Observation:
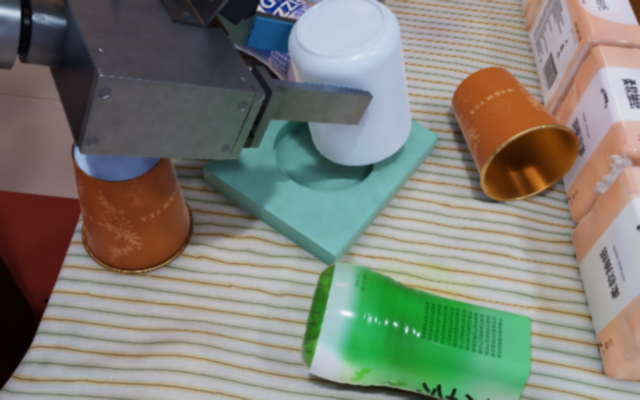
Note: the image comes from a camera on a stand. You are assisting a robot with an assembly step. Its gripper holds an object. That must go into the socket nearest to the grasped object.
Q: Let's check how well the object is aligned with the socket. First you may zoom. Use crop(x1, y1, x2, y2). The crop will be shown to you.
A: crop(180, 10, 440, 270)
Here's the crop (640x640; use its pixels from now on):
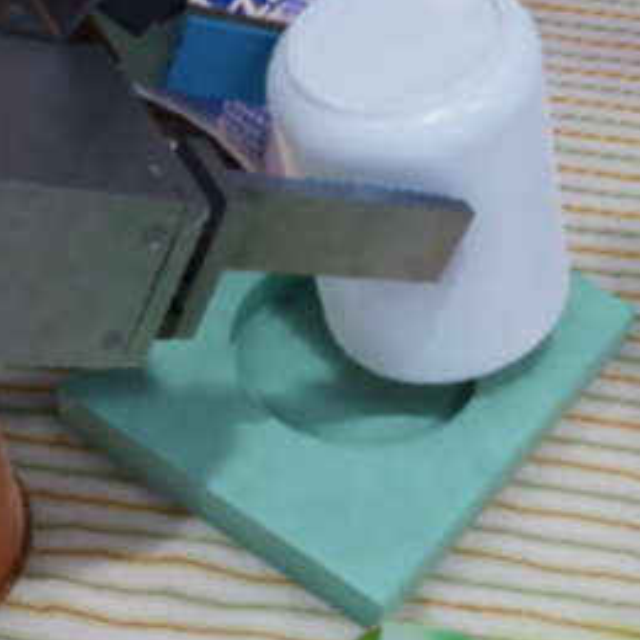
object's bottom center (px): [445, 289]
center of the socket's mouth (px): [357, 344]
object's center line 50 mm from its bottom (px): [422, 169]
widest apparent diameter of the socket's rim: 255 px
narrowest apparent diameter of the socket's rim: 192 px
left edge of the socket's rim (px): [232, 321]
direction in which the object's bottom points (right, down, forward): [0.19, 0.58, 0.79]
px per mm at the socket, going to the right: 3.3
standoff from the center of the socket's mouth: 11 mm
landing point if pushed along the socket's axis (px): [440, 312]
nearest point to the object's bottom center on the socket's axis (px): [360, 321]

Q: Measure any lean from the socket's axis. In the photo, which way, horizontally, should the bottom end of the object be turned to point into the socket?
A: Left

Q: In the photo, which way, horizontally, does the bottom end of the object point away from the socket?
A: Right

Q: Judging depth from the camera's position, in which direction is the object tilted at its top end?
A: Toward the camera's position

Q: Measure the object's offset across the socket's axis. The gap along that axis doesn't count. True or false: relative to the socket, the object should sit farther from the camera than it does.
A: False

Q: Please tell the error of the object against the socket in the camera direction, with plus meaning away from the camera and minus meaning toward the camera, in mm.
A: +19 mm

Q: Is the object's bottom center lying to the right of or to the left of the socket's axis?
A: right

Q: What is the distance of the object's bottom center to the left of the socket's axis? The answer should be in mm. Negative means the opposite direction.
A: -23
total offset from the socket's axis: 30 mm
